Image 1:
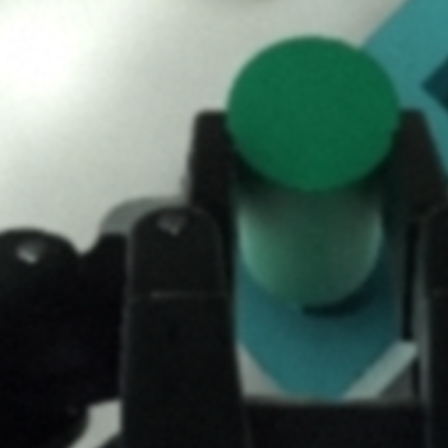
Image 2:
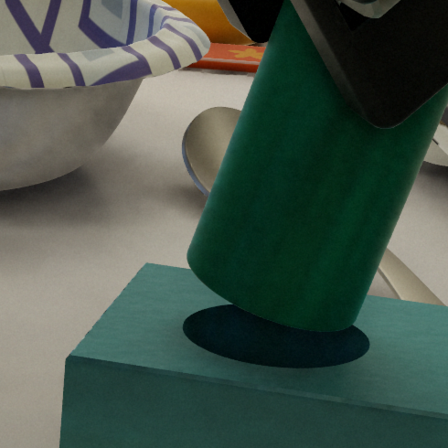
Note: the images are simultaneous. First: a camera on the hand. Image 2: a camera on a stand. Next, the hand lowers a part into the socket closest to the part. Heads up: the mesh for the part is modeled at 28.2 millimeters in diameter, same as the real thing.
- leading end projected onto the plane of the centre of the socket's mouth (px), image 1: [314, 244]
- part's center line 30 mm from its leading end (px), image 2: [340, 114]
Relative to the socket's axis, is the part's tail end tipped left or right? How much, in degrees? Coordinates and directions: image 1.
right, 12°
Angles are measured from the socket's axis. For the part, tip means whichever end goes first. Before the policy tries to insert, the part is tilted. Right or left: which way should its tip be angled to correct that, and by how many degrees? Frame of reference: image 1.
Right, 12 degrees
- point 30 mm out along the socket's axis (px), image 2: [294, 148]
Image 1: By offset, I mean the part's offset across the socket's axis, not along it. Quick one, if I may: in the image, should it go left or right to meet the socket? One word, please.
right
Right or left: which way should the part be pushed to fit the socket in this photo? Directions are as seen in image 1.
It should be pushed to the right.
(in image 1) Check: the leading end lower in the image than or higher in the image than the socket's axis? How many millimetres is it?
higher, 0.4 mm
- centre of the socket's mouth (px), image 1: [328, 246]
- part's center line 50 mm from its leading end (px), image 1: [311, 131]
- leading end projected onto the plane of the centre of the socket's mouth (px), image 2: [266, 328]
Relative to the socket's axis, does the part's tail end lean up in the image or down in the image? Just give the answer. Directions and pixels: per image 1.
up
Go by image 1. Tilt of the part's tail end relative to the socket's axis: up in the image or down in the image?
up
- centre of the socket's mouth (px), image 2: [275, 334]
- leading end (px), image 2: [270, 287]
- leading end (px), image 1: [308, 238]
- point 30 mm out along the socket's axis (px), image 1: [299, 217]
